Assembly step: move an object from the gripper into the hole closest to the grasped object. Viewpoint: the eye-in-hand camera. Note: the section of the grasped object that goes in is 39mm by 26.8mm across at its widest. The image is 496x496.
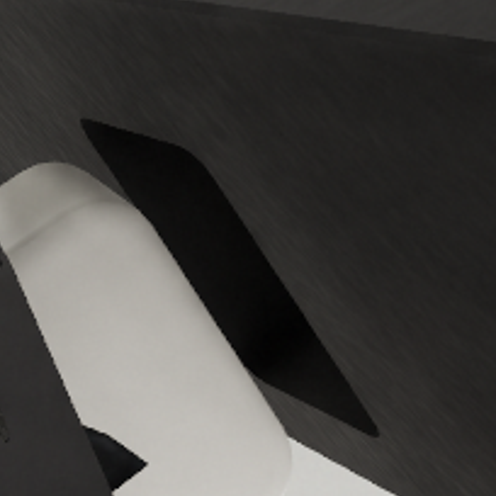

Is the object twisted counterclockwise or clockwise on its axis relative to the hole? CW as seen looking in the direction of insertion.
counterclockwise

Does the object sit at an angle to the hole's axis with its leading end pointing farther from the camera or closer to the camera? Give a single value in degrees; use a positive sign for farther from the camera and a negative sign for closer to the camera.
-8

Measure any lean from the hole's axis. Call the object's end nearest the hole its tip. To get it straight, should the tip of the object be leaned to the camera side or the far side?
Lean it 8° to the far side.

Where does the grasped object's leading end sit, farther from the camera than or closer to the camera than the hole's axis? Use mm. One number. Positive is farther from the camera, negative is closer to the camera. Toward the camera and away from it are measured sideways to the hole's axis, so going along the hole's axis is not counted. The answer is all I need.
-1

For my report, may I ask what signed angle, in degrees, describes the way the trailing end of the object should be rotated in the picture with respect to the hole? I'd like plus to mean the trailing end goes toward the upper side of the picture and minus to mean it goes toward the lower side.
-7°

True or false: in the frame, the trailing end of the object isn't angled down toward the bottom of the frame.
True

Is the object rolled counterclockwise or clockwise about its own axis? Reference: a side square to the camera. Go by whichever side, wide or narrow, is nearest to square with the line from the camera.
clockwise

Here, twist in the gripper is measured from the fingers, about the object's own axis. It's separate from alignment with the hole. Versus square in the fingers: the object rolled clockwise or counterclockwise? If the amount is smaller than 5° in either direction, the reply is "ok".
counterclockwise

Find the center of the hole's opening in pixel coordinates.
(226, 275)

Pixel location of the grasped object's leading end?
(188, 302)

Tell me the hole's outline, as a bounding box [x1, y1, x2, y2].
[71, 113, 389, 445]

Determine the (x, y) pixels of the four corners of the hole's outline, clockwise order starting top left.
(71, 113), (196, 150), (389, 445), (250, 375)

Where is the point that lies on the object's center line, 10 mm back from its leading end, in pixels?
(111, 357)

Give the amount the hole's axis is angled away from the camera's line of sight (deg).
75°

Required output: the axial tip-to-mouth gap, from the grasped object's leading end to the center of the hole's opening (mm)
5 mm

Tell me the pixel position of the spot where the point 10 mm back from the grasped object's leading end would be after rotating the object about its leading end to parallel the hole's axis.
(119, 365)

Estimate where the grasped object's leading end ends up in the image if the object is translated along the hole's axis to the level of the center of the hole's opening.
(223, 270)

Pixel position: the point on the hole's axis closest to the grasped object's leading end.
(191, 307)
